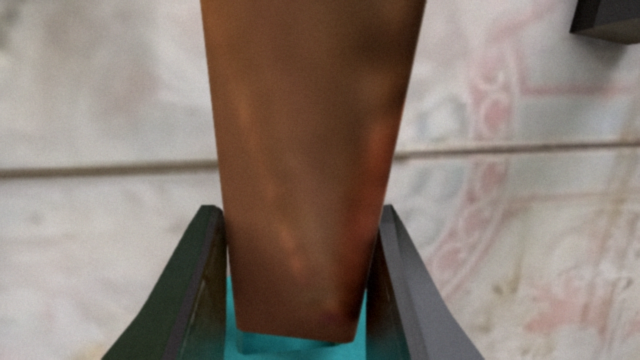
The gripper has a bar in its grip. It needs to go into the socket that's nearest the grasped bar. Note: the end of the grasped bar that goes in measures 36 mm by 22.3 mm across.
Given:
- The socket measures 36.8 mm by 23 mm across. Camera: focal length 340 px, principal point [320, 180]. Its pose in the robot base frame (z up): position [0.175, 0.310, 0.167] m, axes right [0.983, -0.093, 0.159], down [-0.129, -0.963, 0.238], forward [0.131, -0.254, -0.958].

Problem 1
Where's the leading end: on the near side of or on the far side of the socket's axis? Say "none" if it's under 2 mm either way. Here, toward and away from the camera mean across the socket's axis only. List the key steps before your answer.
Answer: Leading end at [299, 305], socket at [290, 319]
Gap along the axis ≈ 17.0 mm
Pushed straight in, it lands at [298, 336]
Its miss has a component of 17.0 px to the near side
Scale that way ≈ 2.59 px/mm
Offset = 17.0 / 2.59 = 6.6 mm
Final answer: Near side
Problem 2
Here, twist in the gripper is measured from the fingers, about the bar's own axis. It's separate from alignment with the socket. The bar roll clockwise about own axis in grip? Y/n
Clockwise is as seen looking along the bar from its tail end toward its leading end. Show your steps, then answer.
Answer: Across its leading end, its midline runs from [242, 298] to [355, 311]
Square in the fingers, that would run from [241, 304] to [355, 305]
So it's rolled about 7° clockwise
Final answer: Yes
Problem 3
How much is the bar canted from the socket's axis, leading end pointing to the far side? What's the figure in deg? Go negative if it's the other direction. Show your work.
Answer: Leading end at [299, 305]
50 mm back along its center line: [305, 171]
If it were straight, that would be at [303, 170]
The difference has a component of 1.1 px to the near side
At about 2.24 px/mm, that's 1.1 / 2.24 = 0.5 mm
Its tail end leans asin(0.5 / 50) = 1° that way, so its leading end points to the far side
Final answer: 1
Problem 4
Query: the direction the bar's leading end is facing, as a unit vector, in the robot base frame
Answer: [-0.10, -0.93, -0.34]
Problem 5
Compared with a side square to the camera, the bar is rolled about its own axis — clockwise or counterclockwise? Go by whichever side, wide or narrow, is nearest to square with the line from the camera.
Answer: Clockwise
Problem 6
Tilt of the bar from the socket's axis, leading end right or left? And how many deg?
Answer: Left, 1°
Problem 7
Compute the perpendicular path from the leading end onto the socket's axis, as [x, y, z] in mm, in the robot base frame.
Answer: [-2.0, 2.5, -6.5]
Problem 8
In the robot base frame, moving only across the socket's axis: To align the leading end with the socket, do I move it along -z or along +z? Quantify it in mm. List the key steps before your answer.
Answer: Move right ≈ -2.9 mm, along [0.99, -0.13, 0.10]
Move to the far side ≈ 6.6 mm, along [0.13, 0.32, -0.94]
z: -2.9 × 0.1 + 6.6 × -0.94 = -6.5 mm
Final answer: -z, 6.5 mm
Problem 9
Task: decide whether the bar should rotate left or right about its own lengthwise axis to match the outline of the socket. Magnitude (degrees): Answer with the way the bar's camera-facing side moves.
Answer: Right, 12°
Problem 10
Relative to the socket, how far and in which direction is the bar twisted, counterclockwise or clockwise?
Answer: It's twisted 12° clockwise.
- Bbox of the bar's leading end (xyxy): [232, 271, 355, 345]
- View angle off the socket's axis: 35°
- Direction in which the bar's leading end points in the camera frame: [-0.07, 0.83, 0.55]
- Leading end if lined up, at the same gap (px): [290, 288]
